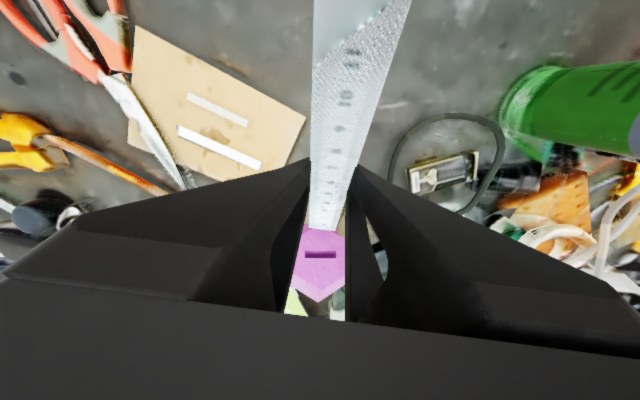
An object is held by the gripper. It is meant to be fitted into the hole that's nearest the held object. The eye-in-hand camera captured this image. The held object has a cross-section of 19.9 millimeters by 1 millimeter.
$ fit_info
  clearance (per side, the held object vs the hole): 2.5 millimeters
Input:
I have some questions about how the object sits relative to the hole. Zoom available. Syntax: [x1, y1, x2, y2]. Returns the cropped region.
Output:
[220, 100, 390, 270]
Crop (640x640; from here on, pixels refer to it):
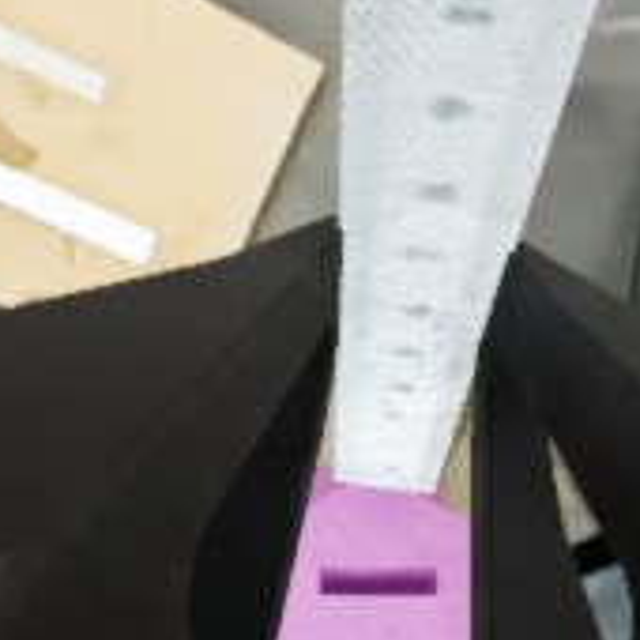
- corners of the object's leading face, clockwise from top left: (334, 478), (431, 489), (431, 494), (333, 483)
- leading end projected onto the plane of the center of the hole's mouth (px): (373, 539)
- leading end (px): (382, 486)
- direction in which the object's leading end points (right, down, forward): [-0.06, 0.49, 0.87]
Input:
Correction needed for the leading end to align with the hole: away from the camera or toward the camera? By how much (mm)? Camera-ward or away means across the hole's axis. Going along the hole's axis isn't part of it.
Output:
toward, 9.3 mm
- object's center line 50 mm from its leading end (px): (407, 351)
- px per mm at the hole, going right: 4.8
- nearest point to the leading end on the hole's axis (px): (388, 531)
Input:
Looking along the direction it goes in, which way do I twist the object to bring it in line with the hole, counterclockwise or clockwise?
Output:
Twist it 7° counterclockwise.
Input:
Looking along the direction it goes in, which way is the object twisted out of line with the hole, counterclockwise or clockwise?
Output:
It's twisted 7° clockwise out of line.
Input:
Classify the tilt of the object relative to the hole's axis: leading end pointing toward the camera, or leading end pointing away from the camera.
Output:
away
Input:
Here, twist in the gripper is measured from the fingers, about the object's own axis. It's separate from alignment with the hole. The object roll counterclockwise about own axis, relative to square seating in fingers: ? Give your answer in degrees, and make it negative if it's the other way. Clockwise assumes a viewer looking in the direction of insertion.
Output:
1
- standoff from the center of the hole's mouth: 22.3 mm
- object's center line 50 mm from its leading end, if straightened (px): (414, 304)
